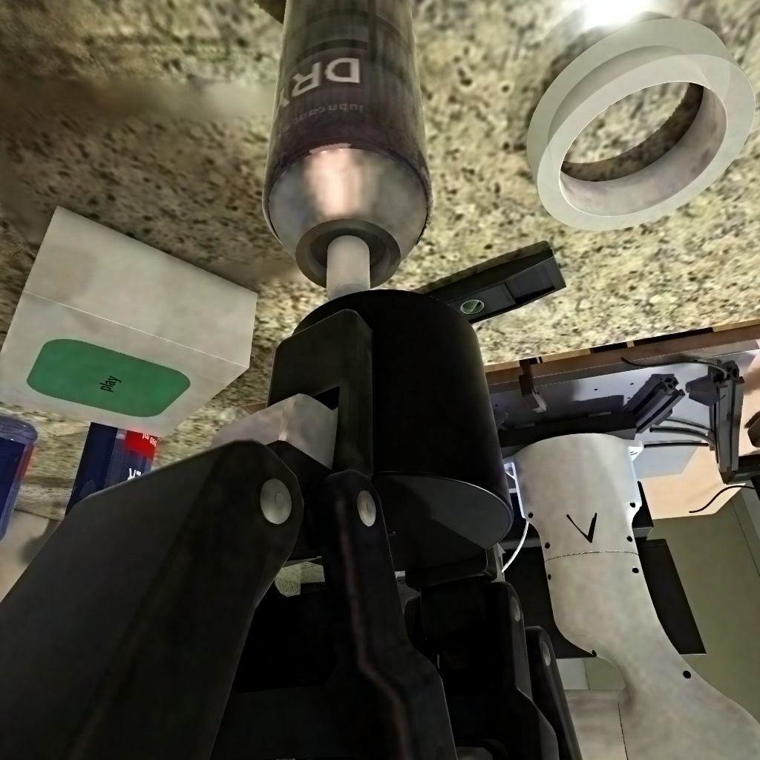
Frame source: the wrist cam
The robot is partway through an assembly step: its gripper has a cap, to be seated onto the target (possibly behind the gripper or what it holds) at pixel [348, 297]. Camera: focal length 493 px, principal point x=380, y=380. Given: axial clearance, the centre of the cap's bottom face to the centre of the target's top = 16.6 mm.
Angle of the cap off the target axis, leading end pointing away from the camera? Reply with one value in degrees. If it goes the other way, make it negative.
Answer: 10.4
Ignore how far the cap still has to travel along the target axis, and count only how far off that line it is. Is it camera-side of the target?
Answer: No.
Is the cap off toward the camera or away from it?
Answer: away
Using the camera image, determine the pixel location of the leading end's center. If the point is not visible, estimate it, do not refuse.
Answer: x=383, y=362
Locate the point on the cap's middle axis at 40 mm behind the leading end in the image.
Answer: x=389, y=501
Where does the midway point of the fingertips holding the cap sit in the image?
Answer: x=390, y=390
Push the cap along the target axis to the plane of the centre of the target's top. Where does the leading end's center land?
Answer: x=381, y=312
